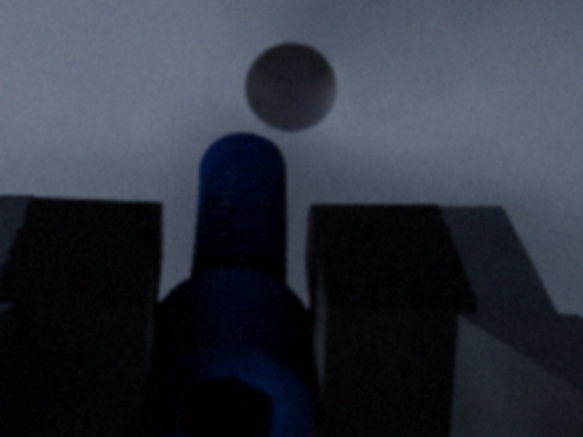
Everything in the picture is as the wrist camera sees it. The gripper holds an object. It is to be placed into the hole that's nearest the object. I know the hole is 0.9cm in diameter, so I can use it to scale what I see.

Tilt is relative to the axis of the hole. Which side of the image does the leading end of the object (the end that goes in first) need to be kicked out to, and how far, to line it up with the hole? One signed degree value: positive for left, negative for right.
-2°

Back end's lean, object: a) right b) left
a

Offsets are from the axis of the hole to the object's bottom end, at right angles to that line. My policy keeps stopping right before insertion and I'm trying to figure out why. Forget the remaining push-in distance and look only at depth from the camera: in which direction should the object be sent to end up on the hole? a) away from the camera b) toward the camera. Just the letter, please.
b

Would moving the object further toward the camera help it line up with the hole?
Yes

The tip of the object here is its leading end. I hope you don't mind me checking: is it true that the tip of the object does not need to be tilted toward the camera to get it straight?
Yes

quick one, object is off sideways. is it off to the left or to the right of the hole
to the left

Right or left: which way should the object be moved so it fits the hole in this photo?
right

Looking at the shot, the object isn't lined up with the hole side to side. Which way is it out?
Left
